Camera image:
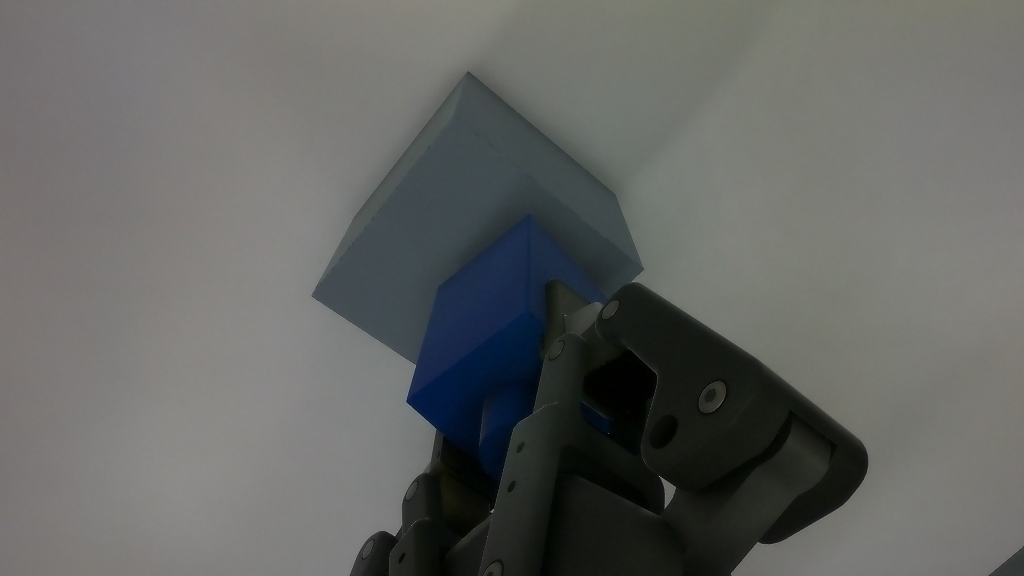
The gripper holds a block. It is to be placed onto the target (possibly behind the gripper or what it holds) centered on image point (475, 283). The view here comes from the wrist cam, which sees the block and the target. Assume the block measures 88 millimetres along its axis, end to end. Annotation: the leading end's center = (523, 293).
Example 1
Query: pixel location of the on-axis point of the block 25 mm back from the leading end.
(521, 327)
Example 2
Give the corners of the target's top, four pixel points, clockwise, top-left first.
(453, 113), (645, 269), (493, 417), (309, 296)
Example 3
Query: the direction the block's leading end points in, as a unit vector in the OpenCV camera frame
[0.03, -0.45, 0.89]
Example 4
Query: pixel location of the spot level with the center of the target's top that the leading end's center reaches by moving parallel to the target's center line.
(522, 281)
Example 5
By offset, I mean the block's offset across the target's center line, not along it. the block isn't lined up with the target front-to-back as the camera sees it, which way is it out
forward, toward the camera
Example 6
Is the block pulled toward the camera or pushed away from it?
pulled
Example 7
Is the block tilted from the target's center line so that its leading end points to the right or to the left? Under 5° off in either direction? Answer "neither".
neither
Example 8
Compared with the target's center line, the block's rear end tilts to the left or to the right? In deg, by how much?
2° left
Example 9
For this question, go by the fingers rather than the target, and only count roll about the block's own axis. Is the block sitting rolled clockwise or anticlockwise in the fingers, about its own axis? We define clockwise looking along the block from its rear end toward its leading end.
Clockwise
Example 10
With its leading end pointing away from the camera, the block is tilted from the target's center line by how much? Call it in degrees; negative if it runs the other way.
1
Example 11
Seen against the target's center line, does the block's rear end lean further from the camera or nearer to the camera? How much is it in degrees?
1° nearer
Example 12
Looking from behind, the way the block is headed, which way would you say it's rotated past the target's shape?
Clockwise.
